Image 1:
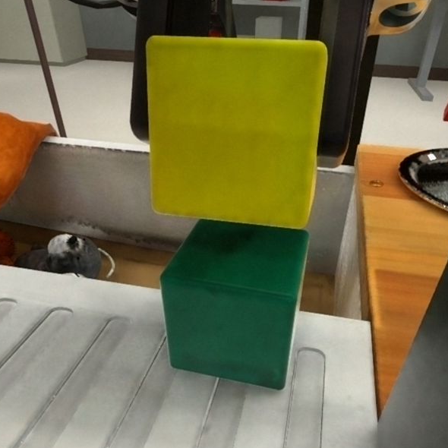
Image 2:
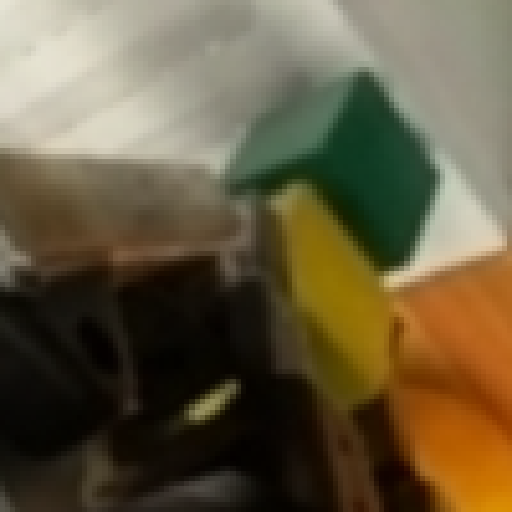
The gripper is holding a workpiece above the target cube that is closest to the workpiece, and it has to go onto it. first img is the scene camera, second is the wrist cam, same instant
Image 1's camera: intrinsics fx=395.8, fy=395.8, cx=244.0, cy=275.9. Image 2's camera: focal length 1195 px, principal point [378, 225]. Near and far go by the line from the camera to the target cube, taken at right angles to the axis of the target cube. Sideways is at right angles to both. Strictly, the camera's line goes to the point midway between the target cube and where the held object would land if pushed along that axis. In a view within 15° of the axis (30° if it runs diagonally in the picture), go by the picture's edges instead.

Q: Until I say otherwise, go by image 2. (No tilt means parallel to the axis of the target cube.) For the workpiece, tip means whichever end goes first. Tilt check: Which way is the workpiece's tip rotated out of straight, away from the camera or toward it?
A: The tip is rotated 13.4° away from the camera.
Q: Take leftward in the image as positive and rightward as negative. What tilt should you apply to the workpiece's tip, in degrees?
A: -7.0°
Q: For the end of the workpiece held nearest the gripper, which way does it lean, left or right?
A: right
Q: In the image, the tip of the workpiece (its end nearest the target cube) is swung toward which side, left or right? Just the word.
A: left
